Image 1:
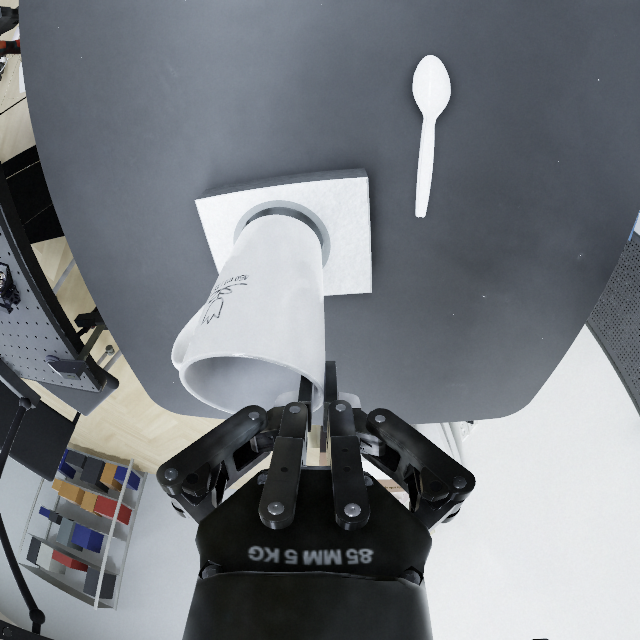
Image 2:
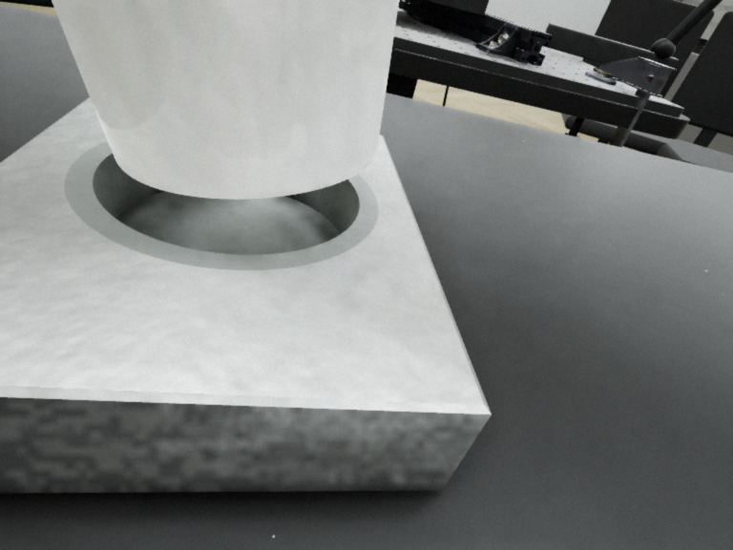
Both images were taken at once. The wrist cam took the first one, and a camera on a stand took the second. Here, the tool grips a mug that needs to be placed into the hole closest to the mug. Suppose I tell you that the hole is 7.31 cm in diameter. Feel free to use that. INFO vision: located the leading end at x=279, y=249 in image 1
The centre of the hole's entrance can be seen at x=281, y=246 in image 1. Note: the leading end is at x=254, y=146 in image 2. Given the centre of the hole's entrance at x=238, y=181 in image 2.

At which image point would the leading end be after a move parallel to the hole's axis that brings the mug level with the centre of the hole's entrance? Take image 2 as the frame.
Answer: x=251, y=185

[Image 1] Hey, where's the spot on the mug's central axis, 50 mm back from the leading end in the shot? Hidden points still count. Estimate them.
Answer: x=270, y=293

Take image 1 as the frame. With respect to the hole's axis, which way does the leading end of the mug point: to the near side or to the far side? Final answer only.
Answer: near side

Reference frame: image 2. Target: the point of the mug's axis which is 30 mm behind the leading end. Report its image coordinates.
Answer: x=240, y=21

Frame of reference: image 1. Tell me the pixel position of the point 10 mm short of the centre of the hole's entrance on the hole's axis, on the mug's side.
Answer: x=279, y=251

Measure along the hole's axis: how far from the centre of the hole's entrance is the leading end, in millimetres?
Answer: 12.1 mm

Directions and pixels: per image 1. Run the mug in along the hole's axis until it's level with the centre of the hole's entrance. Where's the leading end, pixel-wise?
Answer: x=281, y=242

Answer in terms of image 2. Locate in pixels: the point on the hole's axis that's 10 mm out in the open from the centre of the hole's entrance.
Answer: x=239, y=149

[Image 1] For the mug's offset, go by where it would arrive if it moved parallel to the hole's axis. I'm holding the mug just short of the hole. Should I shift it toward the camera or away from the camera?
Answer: I should shift it away from the camera.

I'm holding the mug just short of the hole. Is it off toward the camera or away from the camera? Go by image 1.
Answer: It's off toward the camera.

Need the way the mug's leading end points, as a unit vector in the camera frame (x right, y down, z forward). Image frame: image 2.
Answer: [-0.05, 0.81, 0.59]
